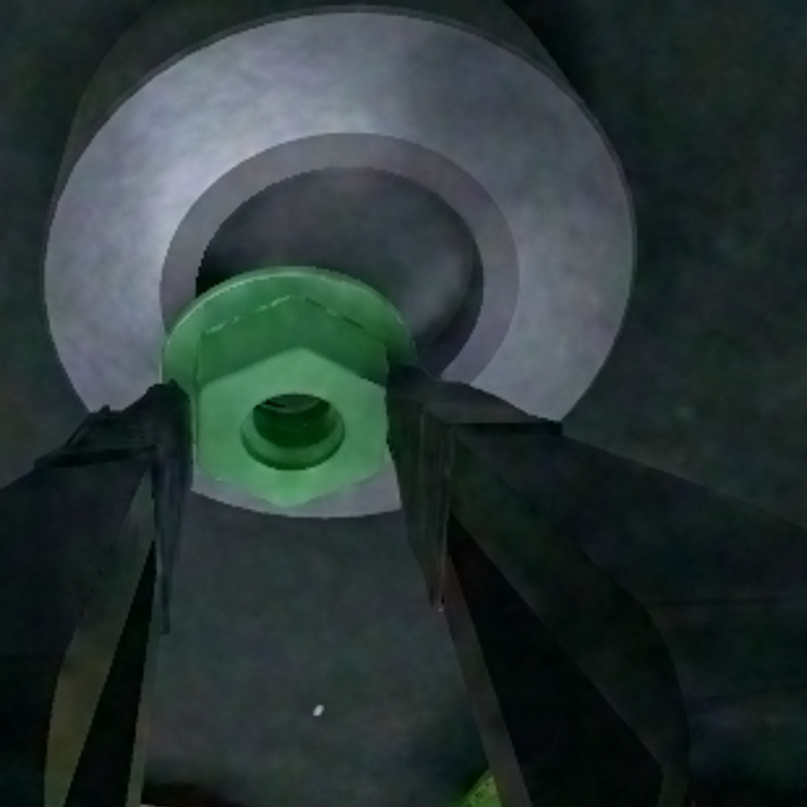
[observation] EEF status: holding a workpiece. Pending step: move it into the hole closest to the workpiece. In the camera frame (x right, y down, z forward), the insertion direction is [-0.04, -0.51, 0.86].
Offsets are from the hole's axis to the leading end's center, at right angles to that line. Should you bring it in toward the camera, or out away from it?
In toward the camera
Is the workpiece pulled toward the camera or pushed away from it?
pushed
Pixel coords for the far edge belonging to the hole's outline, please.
(353, 411)
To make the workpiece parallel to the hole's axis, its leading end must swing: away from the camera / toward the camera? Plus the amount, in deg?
4° away
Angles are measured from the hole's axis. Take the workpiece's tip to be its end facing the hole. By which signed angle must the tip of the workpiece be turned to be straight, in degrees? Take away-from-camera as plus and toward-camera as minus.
+4°
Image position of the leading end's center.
(288, 369)
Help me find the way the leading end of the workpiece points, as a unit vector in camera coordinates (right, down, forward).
[-0.03, -0.57, 0.82]
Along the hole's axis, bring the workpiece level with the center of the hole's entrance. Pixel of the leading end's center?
(287, 360)
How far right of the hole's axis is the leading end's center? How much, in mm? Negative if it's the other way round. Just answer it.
-8.1
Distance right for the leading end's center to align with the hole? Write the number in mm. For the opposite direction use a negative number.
8.1
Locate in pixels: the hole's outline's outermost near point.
(324, 168)
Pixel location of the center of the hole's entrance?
(339, 297)
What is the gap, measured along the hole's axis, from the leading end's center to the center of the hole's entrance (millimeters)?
2.0
